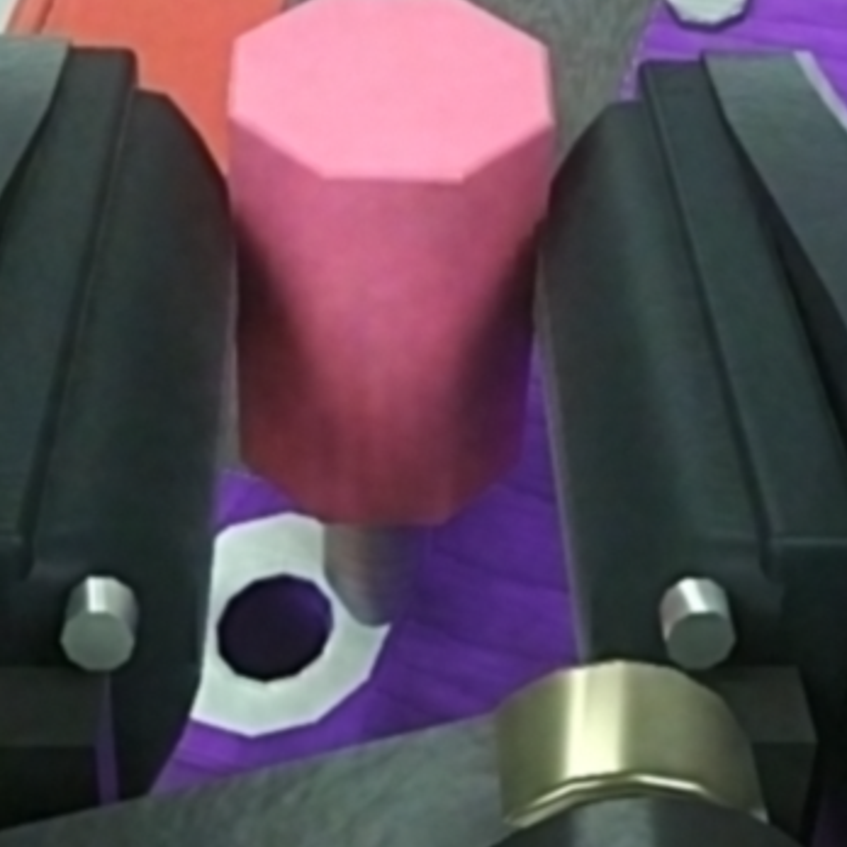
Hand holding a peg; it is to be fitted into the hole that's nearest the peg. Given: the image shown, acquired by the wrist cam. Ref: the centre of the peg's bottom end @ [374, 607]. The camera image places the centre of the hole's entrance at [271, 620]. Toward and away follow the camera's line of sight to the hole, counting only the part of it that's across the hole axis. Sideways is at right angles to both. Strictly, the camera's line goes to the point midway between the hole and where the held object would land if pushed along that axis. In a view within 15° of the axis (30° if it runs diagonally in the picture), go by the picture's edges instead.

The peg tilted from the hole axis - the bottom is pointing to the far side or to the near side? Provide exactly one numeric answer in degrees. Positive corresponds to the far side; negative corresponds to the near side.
-5
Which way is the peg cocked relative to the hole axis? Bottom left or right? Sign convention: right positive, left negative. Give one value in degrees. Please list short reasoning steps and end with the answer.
Bottom at [374, 607]
50 mm back along its center line: [392, 73]
If it were straight, that would be at [194, 191]
The difference has a component of 235.5 px right
At about 17.34 px/mm, that's 235.5 / 17.34 = 13.6 mm
Its top leans asin(13.6 / 50) = 16° that way, so its bottom points left
So: -16
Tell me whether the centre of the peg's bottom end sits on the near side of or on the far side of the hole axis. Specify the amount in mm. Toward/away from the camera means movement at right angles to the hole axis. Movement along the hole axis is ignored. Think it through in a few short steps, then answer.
Bottom at [374, 607], hole at [271, 620]
Gap along the axis ≈ 4.5 mm
Pushed straight in, it lands at [386, 634]
Its miss has a component of 64.2 px to the near side
Scale that way ≈ 11.01 px/mm
Offset = 64.2 / 11.01 = 5.8 mm
So: Near side, 5.8 mm
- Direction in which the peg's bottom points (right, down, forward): [-0.06, 0.74, 0.67]
